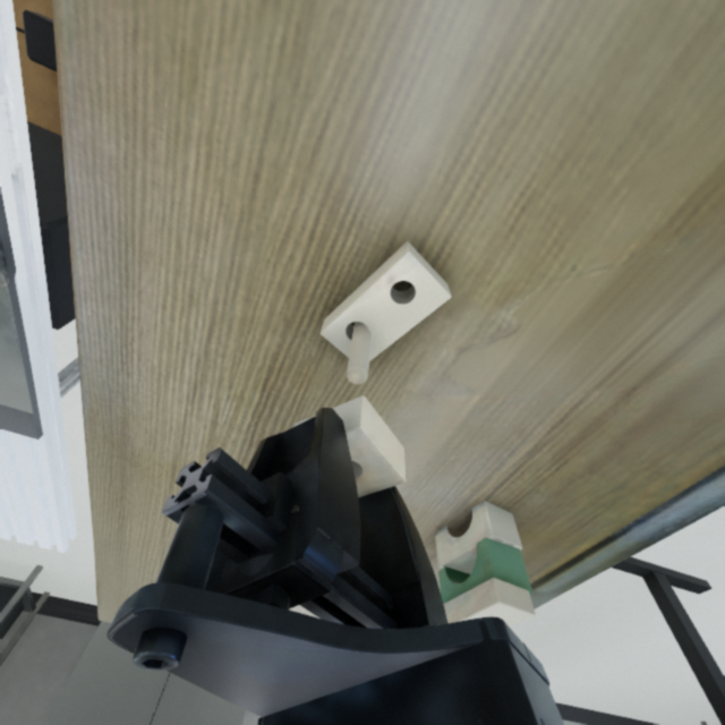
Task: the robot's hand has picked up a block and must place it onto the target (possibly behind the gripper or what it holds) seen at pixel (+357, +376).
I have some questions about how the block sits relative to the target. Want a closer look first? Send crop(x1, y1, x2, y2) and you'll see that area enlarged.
crop(260, 320, 420, 480)
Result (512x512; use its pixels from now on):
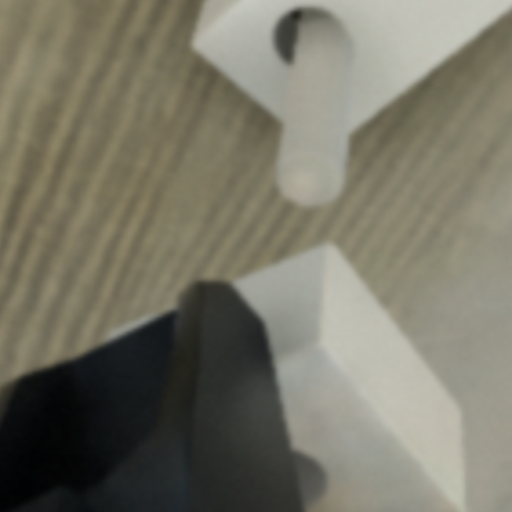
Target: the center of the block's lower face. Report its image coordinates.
(289, 370)
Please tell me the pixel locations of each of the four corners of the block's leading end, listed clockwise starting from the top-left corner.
(106, 330), (329, 235), (466, 410), (255, 483)
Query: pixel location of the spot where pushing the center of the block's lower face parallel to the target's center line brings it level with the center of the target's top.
(307, 210)
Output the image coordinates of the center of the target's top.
(309, 182)
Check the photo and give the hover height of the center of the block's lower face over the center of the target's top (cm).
2.88
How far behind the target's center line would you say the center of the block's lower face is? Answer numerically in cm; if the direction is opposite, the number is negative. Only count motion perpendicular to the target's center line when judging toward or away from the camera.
0.48
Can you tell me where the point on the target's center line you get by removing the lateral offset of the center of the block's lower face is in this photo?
(290, 341)
